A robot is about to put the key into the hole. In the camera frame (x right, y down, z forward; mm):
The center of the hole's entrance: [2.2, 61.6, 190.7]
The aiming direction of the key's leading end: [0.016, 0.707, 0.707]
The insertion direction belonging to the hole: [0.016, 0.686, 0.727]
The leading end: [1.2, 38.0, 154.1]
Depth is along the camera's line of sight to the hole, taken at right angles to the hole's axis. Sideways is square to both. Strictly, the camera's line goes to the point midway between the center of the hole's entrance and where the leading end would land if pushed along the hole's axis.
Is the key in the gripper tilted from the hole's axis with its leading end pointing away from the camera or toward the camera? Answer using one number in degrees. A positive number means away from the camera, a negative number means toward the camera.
-2
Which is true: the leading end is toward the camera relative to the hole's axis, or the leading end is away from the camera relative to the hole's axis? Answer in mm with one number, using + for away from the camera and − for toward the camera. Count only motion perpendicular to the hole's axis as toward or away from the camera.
-8.0
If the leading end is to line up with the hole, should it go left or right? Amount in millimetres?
right, 0.3 mm
